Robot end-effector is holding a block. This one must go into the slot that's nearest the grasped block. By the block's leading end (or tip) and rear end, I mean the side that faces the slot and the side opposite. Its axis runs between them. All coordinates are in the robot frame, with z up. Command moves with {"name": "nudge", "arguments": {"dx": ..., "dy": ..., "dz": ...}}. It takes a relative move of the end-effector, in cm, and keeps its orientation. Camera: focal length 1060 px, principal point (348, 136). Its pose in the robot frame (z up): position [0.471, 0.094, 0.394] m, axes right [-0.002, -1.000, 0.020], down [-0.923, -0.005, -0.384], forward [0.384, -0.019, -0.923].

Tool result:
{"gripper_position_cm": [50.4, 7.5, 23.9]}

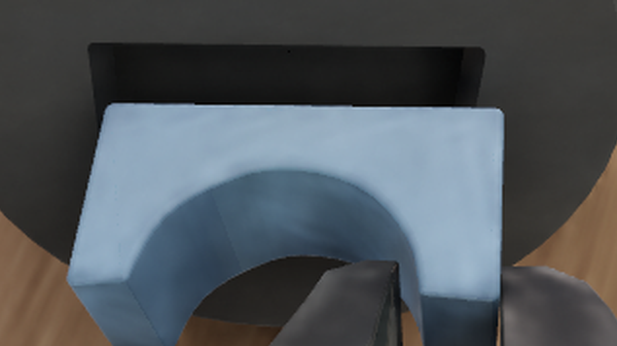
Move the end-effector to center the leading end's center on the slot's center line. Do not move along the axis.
{"name": "nudge", "arguments": {"dx": 0.0, "dy": 0.4, "dz": 0.0}}
